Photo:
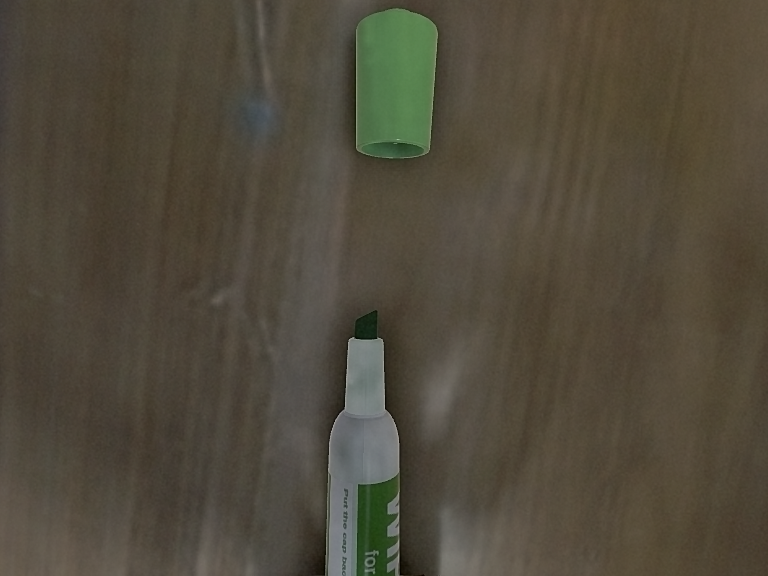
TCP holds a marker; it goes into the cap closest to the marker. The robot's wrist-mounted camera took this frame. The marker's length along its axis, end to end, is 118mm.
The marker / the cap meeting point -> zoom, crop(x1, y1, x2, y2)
crop(140, 60, 610, 530)
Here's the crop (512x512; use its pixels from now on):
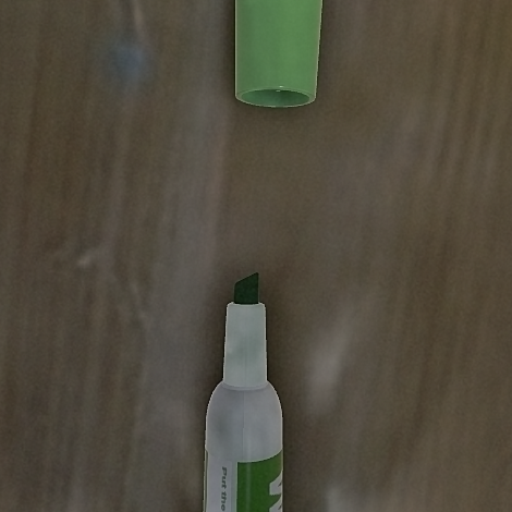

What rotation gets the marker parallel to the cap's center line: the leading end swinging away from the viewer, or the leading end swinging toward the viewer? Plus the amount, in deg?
toward, 4 degrees

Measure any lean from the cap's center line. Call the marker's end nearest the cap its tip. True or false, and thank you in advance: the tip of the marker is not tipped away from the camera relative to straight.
False

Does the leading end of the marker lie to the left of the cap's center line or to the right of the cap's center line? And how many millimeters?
left, 4 mm

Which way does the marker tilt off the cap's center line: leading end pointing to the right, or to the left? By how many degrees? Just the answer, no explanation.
left, 1 degree

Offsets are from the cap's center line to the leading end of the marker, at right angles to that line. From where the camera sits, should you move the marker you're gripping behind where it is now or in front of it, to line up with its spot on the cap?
In front

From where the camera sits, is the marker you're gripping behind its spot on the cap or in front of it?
Behind
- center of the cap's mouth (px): (275,98)
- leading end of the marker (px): (250,272)
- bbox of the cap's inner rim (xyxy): [241, 89, 309, 106]
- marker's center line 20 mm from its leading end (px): (249,367)
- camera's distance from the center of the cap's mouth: 9.6 cm
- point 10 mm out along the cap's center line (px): (273,150)
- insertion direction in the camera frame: [0.03, -1.00, -0.08]
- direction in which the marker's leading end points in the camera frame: [0.02, -1.00, -0.01]
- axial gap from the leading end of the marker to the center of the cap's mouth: 35 mm
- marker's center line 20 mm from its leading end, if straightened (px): (248,365)
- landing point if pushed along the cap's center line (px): (255,103)
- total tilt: 4 degrees
